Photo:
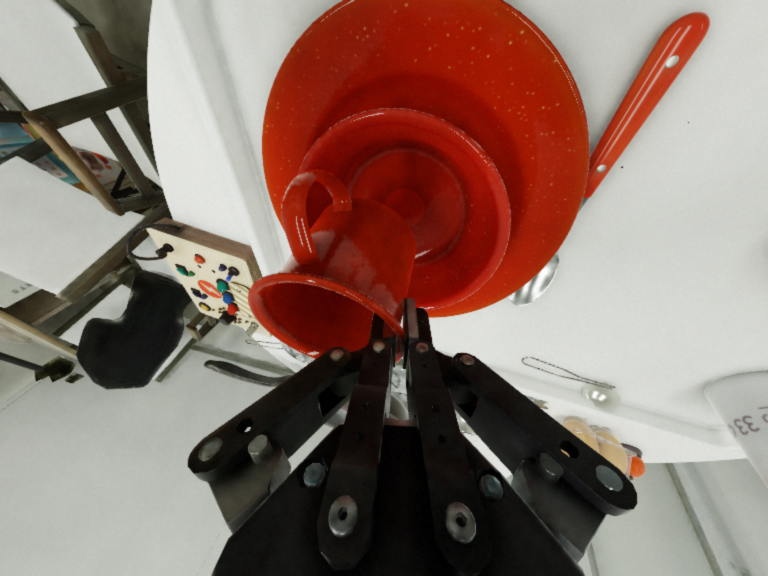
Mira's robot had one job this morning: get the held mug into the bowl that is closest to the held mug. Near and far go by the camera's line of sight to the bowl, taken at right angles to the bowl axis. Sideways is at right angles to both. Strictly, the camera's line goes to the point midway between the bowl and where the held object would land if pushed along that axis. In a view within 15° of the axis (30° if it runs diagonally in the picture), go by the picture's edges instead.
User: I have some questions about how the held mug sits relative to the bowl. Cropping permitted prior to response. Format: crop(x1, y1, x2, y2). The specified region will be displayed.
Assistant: crop(150, 10, 600, 460)
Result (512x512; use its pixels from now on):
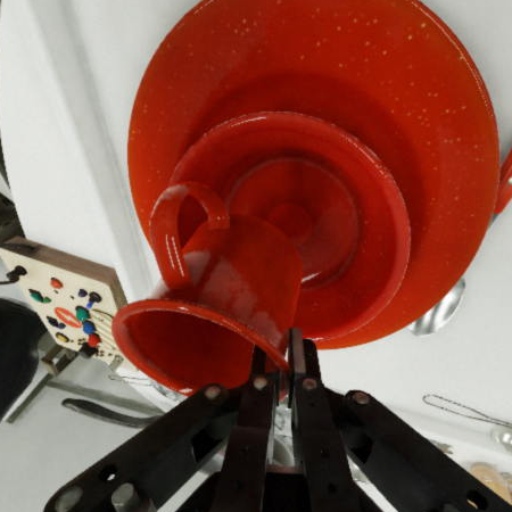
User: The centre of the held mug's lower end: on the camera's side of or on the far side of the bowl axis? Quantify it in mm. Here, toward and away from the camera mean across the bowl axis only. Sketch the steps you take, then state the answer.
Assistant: Leading end at (246, 266), bowl at (274, 263)
Gap along the axis ≈ 5.9 mm
Pushed straight in, it lands at (249, 261)
Its miss has a component of 11.3 px away from the camera
Scale that way ≈ 1.18 px/mm
Offset = 11.3 / 1.18 = 9.6 mm
Answer: 9.6 mm to the far side
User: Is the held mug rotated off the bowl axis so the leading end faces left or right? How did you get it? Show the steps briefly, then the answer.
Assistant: Leading end at (246, 266)
50 mm back along its center line: (222, 320)
If it were straight, that would be at (217, 315)
The difference has a component of 6.3 px right
At about 1.79 px/mm, that's 6.3 / 1.79 = 3.5 mm
Its back end leans asin(3.5 / 50) = 4° that way, so its leading end points left
Answer: left
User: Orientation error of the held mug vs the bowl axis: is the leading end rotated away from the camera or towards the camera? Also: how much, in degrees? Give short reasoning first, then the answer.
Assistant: If it were straight, the held mug would be seen about 39° from end-on
It's seen about 42° from end-on
Its back end leans 42 - 39 = 3° away from the camera, so its leading end points towards the camera
Answer: 3° towards
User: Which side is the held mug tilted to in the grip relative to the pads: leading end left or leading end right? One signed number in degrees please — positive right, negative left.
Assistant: 10
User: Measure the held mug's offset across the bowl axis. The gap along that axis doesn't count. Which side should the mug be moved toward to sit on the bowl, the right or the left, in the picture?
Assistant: right
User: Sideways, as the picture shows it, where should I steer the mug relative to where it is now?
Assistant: Further right
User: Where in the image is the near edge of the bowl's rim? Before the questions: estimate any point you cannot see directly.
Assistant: (342, 144)
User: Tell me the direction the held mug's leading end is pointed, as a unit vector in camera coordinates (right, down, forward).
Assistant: [0.23, -0.74, 0.64]
